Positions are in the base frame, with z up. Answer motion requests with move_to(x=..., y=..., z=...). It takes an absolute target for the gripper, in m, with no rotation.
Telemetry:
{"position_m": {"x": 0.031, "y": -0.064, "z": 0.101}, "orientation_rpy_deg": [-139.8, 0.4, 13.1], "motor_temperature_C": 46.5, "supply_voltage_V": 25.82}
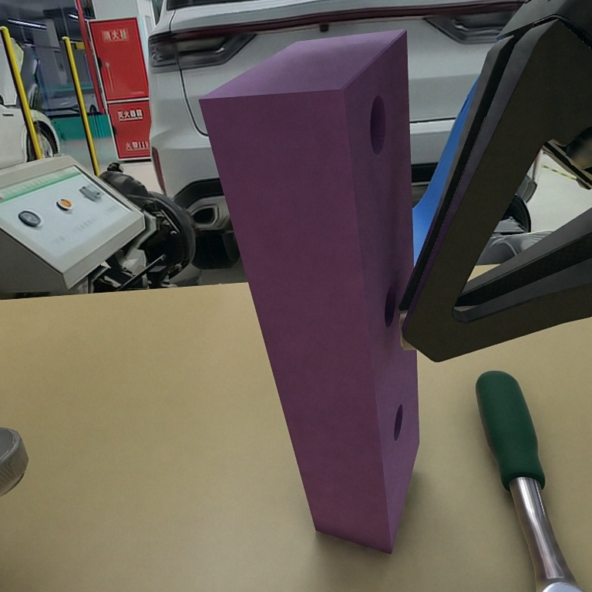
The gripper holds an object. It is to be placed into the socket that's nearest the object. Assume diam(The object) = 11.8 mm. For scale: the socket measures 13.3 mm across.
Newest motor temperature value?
46.5 C

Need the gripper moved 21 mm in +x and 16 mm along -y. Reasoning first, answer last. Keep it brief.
Now at {"x": 0.031, "y": -0.064, "z": 0.101}
Move by {"x": 0.021, "y": -0.016, "z": 0.000}
x: 0.031 + 0.021 = 0.052
y: -0.064 - 0.016 = -0.080
z: 0.101 + 0.000 = 0.101
=> move_to(x=0.052, y=-0.080, z=0.101)
